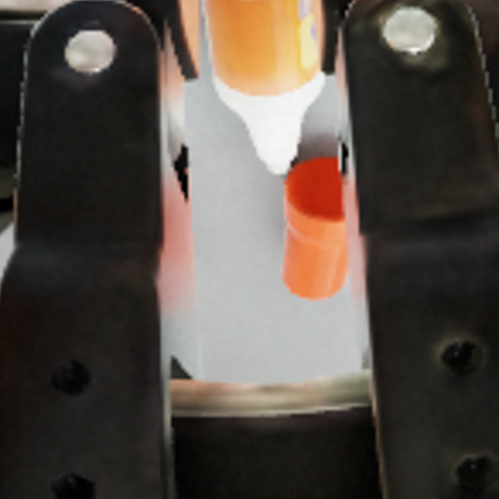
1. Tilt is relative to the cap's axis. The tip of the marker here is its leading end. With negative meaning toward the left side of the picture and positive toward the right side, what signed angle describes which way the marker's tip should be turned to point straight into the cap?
-7°

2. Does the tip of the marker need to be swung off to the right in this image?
No.

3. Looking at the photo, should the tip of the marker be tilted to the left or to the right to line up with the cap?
To the left.

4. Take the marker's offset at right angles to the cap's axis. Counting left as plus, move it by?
-8.5 mm

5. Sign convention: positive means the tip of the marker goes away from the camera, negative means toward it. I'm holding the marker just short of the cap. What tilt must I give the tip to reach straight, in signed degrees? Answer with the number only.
-5

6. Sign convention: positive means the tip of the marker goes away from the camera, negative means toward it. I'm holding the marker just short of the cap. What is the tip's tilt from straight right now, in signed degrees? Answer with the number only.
5

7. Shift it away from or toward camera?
Toward

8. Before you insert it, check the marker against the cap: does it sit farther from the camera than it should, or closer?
Farther
